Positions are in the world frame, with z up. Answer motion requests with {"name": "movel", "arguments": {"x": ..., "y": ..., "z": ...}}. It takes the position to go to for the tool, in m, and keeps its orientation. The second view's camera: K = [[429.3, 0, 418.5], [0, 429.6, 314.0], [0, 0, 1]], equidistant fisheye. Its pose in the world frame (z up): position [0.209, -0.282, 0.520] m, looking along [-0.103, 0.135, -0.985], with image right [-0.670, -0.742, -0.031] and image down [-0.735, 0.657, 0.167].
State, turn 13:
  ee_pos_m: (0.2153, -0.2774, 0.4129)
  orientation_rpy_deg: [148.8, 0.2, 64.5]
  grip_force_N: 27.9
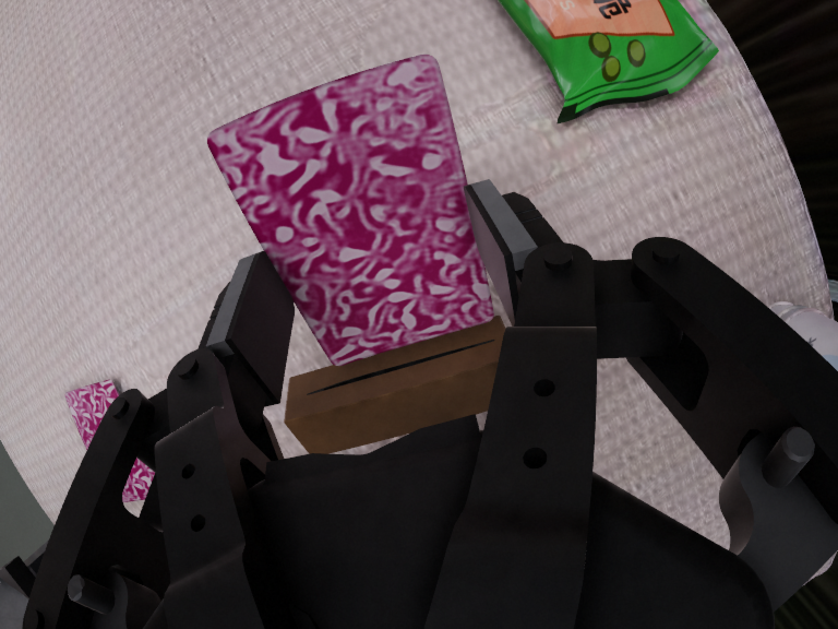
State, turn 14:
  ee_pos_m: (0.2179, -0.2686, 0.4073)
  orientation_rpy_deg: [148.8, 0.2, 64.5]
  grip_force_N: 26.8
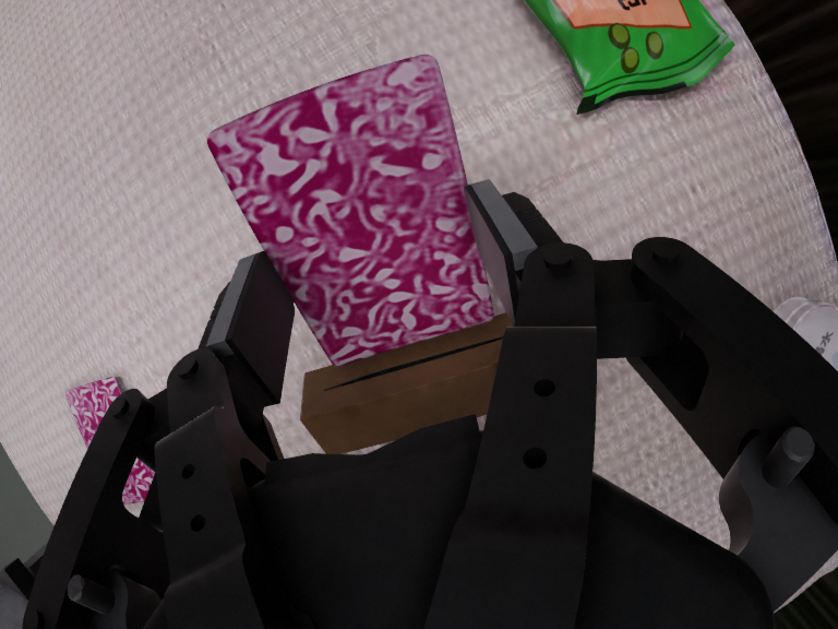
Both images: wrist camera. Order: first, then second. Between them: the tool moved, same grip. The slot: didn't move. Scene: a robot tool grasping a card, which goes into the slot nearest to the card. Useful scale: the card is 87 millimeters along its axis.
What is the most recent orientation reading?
[148.8, 0.2, 64.5]
